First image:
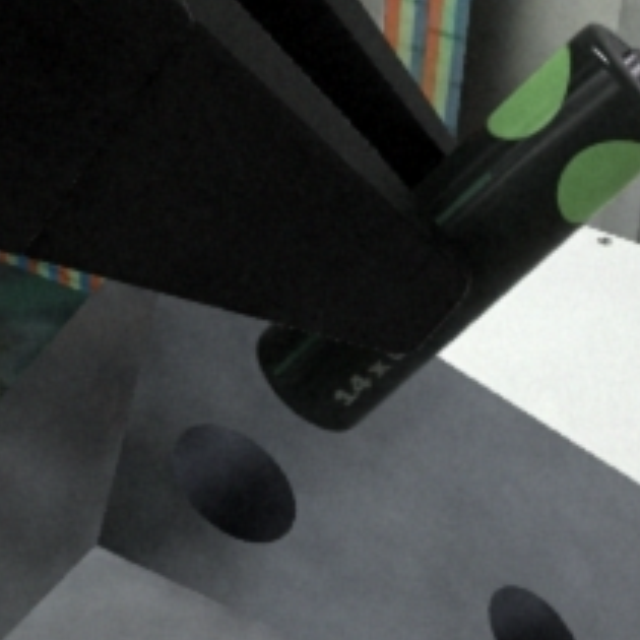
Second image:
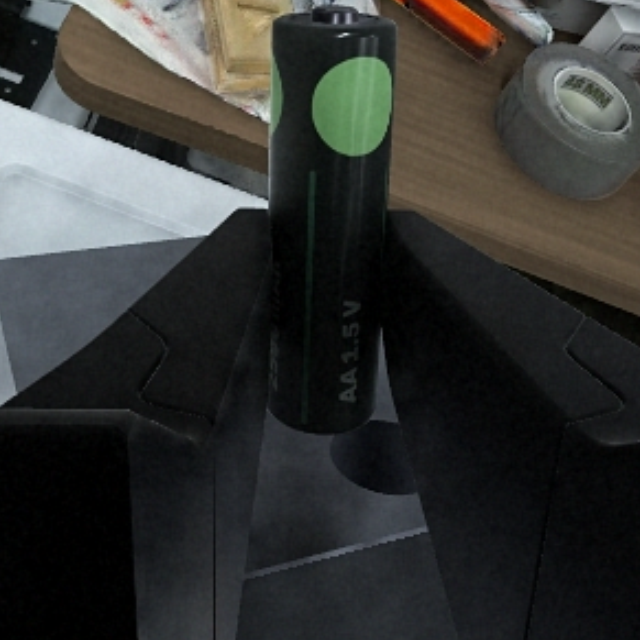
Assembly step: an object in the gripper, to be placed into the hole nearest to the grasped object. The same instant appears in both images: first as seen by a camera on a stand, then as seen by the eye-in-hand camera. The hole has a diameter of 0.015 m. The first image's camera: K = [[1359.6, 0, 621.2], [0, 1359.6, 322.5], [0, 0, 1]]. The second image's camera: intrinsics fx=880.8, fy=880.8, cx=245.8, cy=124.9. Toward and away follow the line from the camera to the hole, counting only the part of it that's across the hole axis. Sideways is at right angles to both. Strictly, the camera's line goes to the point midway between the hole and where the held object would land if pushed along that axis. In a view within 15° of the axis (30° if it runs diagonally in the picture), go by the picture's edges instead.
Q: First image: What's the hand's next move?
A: Swing the object's back end 2.2° up in the image and 2.4° towards the camera, pivoting on its leading end. Shift the object 2.3 mm down in the image and 9.5 mm towards the camera. Then guide it straight in.
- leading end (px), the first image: [305, 382]
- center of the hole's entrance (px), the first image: [235, 482]
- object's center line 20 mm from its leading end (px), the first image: [432, 266]
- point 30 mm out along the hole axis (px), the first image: [421, 299]
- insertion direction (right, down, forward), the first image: [-0.69, 0.62, 0.36]
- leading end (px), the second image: [319, 405]
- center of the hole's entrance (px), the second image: [386, 455]
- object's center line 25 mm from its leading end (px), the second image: [326, 221]
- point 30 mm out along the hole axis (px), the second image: [410, 249]
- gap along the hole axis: 8.5 mm
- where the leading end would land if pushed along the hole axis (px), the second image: [314, 460]
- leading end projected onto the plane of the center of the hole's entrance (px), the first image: [259, 429]
